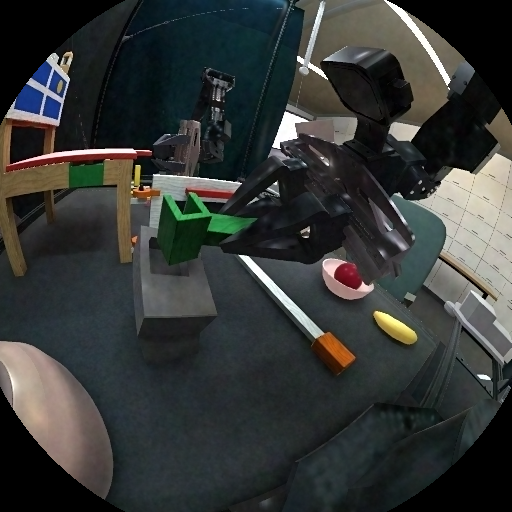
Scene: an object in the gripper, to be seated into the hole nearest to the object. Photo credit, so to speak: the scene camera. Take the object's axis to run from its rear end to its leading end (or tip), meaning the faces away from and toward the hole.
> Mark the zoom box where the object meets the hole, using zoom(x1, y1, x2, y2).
zoom(130, 170, 270, 310)
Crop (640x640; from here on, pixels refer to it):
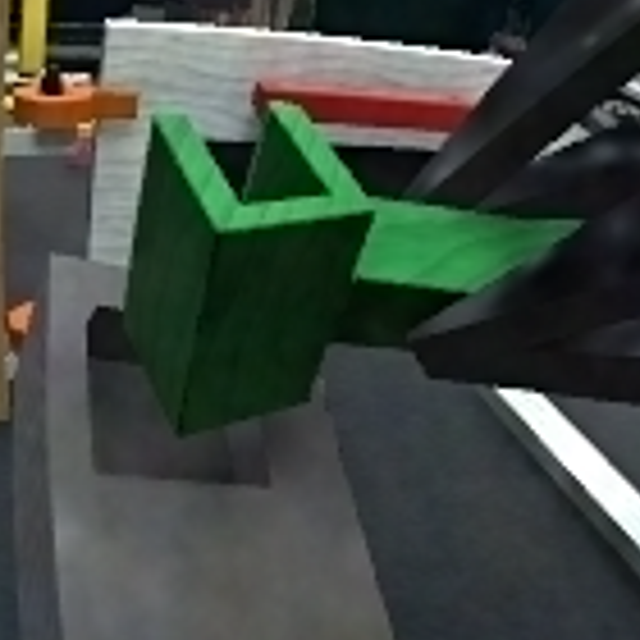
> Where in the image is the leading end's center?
x=209, y=356
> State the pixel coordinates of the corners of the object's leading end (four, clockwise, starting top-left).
x=115, y=309, x=238, y=285, x=308, y=404, x=177, y=439
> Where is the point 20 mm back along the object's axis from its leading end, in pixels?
x=229, y=264
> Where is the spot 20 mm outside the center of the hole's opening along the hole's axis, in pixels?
x=215, y=305
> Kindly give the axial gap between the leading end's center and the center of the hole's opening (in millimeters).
3.9
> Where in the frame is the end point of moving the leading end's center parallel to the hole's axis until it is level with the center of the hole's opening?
x=201, y=371
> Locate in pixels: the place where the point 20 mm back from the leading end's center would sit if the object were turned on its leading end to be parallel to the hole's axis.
x=254, y=267
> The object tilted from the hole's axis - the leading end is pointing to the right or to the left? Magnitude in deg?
10° right
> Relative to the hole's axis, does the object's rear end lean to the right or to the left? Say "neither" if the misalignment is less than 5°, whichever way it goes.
Left
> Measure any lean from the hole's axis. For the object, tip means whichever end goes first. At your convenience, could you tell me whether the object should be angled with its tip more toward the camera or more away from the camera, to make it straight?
Toward
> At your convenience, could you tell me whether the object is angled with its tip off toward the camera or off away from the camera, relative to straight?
Away
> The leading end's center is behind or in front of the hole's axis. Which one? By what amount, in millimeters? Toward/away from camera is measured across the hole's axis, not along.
7.2 mm behind
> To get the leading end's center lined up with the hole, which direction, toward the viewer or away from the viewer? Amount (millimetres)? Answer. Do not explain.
7.2 mm toward
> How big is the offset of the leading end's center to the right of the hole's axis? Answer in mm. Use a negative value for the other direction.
2.7
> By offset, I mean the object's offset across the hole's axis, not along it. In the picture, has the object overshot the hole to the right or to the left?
It has overshot to the right.
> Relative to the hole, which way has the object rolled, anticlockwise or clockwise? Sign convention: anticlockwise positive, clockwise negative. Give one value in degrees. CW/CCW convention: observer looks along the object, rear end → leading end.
16
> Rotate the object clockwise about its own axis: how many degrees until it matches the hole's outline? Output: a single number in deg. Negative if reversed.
16
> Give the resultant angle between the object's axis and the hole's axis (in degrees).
11
